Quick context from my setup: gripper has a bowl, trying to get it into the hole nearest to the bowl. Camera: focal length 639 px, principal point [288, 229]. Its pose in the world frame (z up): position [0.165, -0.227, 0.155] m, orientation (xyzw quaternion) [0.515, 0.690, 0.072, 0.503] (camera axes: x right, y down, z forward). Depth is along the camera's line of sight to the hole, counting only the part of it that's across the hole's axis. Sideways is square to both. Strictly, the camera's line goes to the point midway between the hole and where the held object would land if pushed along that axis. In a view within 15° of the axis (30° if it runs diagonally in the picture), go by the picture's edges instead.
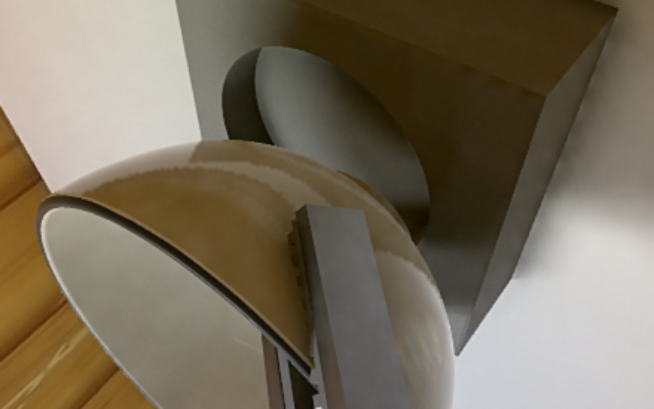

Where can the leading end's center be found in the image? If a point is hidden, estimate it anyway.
[353, 225]
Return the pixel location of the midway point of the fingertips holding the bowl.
[306, 234]
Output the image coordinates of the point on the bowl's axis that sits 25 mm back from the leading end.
[300, 282]
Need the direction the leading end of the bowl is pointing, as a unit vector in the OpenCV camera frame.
[0.62, -0.62, 0.49]
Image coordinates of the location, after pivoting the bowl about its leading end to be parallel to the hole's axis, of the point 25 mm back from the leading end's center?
[300, 282]
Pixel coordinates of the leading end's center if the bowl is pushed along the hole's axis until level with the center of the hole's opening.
[376, 200]
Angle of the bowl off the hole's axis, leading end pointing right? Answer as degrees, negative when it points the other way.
-0.3
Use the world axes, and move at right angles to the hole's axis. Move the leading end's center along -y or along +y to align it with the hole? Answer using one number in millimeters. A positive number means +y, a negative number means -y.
-22.1
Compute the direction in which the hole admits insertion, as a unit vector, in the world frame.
[0.00, 0.00, -1.00]
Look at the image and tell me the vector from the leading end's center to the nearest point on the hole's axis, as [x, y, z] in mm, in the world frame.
[-2.3, -22.1, 0.0]
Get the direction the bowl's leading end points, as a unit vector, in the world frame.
[0.00, -0.01, -1.00]
